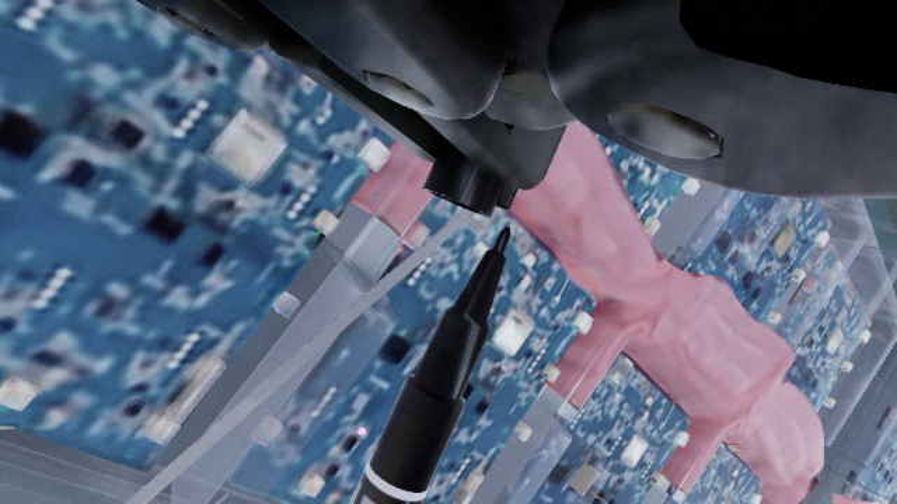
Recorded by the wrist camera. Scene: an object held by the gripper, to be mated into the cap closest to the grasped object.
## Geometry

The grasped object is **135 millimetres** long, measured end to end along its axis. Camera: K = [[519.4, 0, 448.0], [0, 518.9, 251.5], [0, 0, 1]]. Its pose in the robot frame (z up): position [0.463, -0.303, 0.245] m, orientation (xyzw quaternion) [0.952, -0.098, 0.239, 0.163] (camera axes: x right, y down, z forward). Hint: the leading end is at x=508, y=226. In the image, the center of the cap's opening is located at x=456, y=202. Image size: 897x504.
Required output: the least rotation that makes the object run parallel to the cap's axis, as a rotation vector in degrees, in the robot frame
[0, 0, 1]

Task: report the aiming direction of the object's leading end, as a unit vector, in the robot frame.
[0.59, 0.81, -0.04]

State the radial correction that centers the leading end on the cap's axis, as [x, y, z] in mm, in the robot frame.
[-6.2, 4.3, -3.9]

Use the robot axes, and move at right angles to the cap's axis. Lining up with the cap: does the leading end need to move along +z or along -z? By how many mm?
-z, 4 mm
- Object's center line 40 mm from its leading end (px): x=399, y=472
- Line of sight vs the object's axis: 85 degrees
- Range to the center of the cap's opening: 7.6 cm
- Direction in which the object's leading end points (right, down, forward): [0.41, -0.91, -0.01]
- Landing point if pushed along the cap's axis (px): x=509, y=225
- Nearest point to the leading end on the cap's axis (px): x=456, y=203
